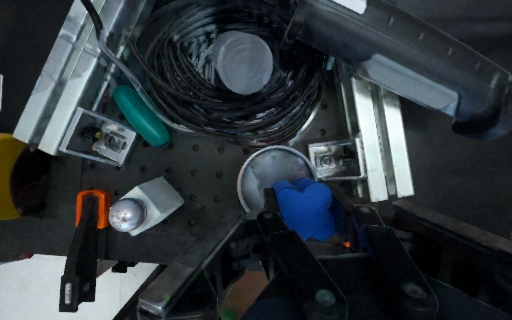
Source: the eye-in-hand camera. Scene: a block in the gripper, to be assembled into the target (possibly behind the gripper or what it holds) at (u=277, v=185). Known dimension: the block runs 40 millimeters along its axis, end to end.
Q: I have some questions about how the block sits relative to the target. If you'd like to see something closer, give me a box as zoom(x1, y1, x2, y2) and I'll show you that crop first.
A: zoom(200, 90, 410, 300)
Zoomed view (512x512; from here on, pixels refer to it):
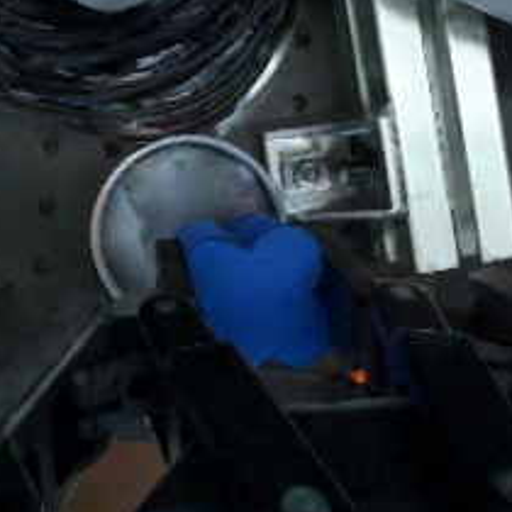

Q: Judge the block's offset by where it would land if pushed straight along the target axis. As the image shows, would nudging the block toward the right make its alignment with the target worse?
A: Yes

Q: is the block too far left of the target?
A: no

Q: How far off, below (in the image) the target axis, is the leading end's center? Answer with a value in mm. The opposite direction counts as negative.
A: 12.4

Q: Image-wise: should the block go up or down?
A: Up

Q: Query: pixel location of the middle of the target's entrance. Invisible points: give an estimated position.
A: (189, 233)

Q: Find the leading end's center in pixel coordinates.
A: (230, 273)

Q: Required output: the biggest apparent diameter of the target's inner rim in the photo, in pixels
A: 177 px

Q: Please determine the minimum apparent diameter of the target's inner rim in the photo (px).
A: 174 px

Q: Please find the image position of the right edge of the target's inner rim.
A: (277, 233)

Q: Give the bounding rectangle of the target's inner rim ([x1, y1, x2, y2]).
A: [102, 145, 276, 320]

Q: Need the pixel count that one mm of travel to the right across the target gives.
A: 3.1

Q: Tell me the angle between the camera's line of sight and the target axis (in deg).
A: 10 deg

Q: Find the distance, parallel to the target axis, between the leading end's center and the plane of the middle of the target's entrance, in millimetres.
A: Unclear when looking along the axis: roughly 0 to 12 mm. A side view would help.

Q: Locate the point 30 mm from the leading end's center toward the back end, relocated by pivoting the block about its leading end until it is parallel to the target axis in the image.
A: (250, 295)

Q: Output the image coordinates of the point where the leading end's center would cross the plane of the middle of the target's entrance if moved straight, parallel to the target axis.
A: (228, 271)
